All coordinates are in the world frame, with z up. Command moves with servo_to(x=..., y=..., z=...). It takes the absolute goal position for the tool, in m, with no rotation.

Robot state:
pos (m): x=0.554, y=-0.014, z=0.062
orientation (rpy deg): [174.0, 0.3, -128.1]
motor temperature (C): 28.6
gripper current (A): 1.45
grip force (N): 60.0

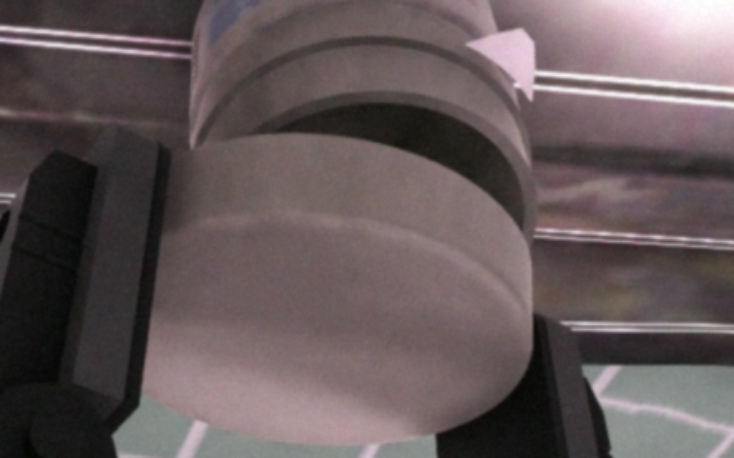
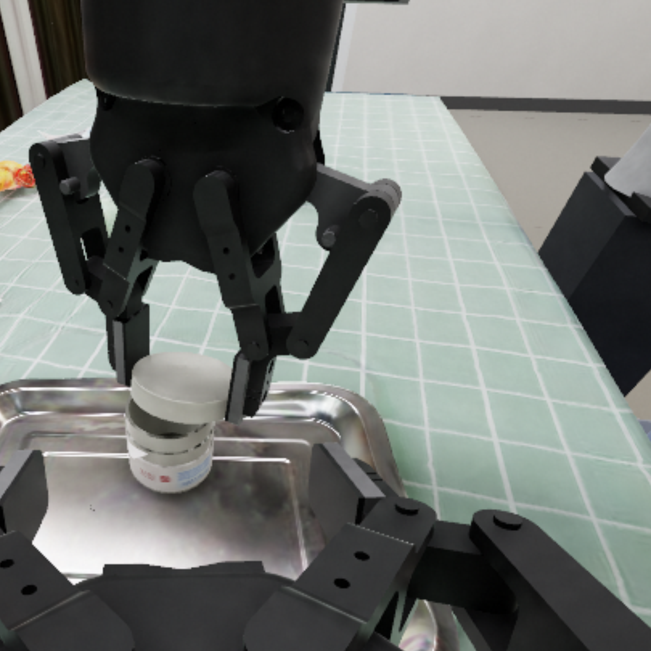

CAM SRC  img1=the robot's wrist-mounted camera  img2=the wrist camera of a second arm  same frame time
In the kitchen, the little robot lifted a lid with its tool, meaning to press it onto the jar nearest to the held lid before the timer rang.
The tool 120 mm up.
servo_to(x=0.554, y=-0.014, z=0.182)

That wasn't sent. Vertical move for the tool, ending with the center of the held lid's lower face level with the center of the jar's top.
servo_to(x=0.554, y=-0.014, z=0.052)
